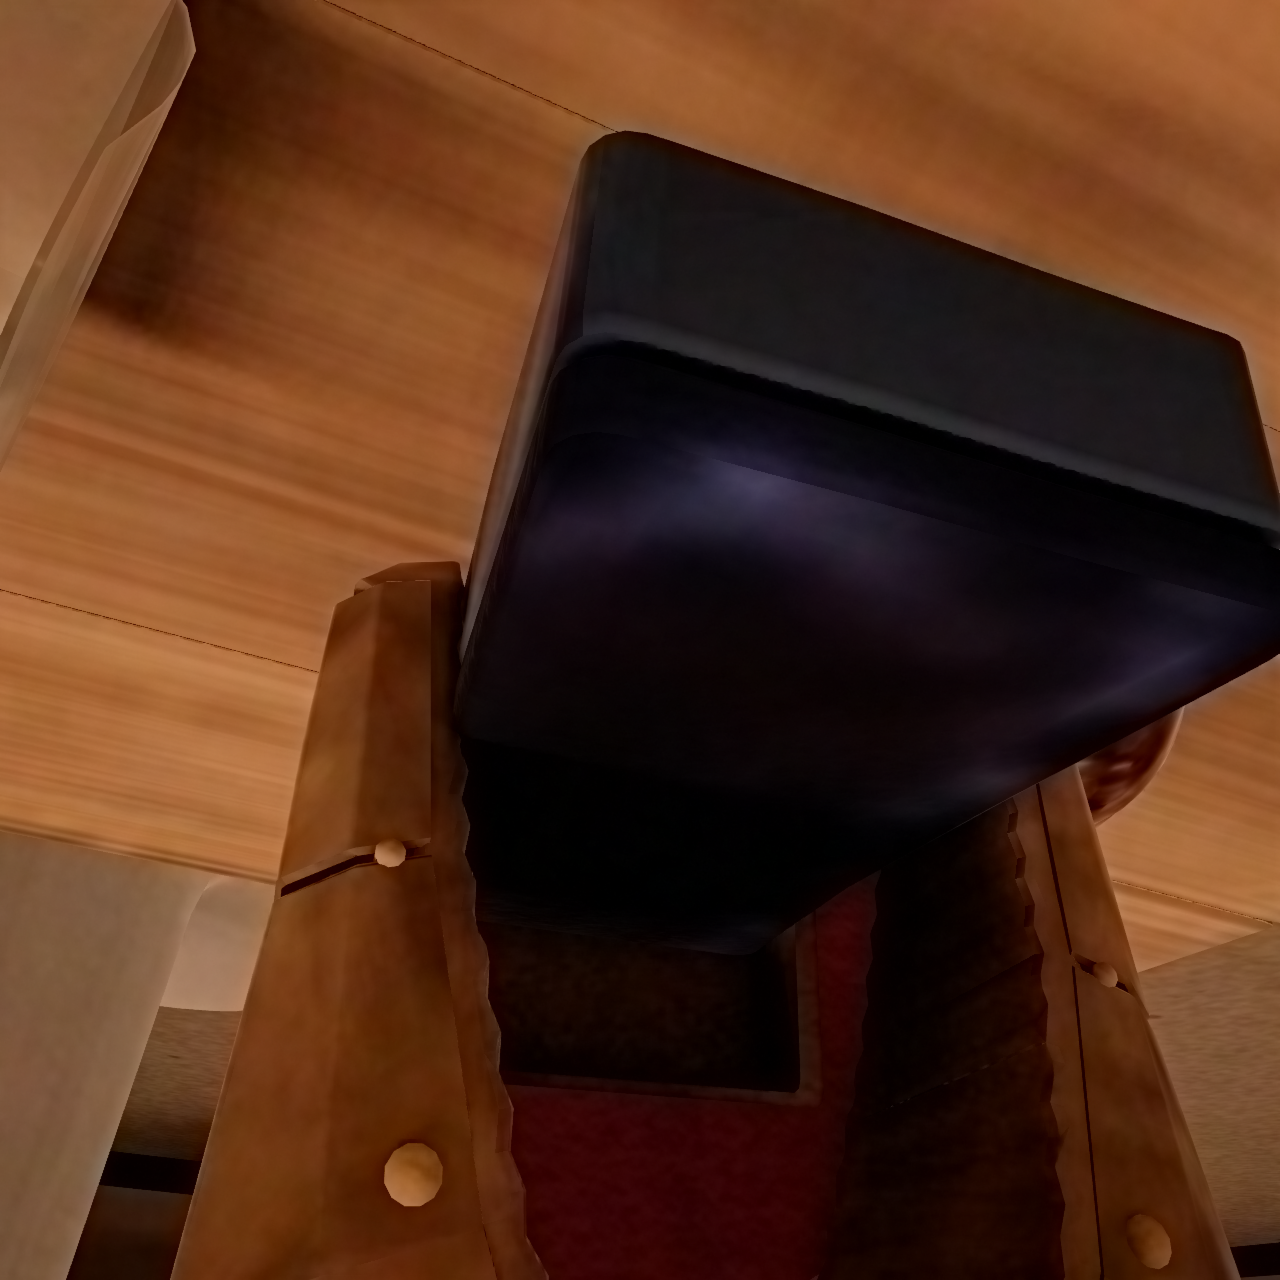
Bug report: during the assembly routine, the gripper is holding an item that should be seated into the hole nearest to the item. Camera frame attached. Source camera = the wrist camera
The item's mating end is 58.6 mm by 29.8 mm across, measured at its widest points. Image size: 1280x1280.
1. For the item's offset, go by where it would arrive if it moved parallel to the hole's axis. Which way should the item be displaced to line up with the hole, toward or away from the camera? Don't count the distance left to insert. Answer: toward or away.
toward

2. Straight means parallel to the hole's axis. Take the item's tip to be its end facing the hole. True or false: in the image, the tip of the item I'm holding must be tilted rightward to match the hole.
True

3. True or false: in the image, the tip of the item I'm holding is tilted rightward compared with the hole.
False

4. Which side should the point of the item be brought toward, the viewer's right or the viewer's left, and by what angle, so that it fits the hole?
The viewer's right, 9°

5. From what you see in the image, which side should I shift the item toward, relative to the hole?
The right

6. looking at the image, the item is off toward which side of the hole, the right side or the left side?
the left side

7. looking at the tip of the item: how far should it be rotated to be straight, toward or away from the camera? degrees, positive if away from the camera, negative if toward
-3°

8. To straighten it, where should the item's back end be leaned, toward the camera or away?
It should be leaned away from the camera.
